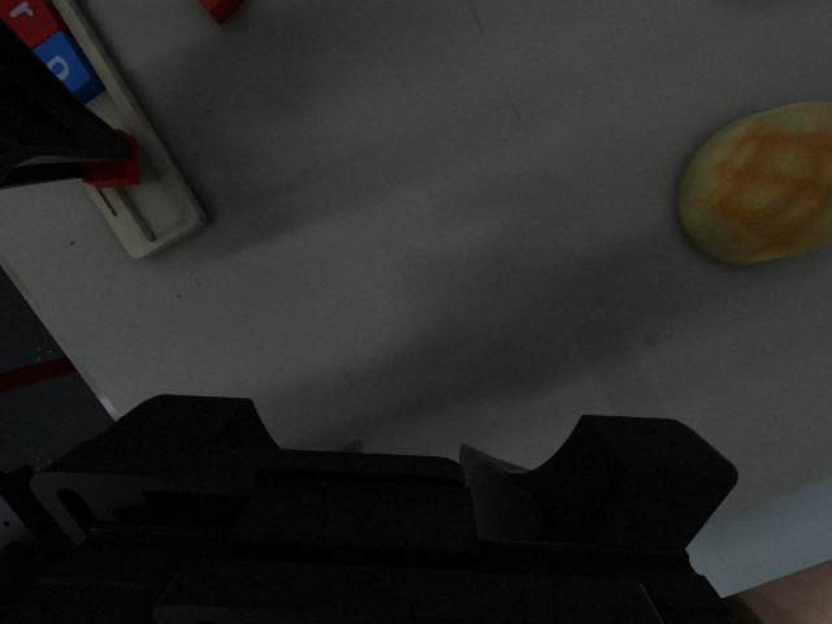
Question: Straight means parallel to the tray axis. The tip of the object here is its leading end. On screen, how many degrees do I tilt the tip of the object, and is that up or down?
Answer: 5.9°, up
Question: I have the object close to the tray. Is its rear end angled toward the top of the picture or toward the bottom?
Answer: Top
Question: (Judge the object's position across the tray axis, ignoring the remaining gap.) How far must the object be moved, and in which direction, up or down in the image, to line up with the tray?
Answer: 2 mm up
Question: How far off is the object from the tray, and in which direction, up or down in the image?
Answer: 2 mm down
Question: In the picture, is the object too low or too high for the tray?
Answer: It's too low in the picture.
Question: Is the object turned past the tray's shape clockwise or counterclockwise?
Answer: clockwise
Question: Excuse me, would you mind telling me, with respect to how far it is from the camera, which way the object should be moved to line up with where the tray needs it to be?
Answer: Nearer the camera
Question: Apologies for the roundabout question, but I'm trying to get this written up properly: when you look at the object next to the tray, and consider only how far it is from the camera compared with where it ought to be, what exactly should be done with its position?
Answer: Move it closer to the camera
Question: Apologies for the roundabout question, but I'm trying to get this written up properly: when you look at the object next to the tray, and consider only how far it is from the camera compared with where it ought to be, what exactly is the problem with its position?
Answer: It's too far from the camera
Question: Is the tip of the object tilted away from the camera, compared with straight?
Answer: No
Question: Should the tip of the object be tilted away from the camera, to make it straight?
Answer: Yes
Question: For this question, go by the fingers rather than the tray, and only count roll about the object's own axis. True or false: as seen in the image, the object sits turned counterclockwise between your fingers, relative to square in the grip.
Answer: False
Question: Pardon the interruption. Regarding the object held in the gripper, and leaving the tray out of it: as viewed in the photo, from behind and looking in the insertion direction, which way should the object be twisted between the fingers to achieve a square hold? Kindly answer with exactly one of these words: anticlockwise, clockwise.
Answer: anticlockwise
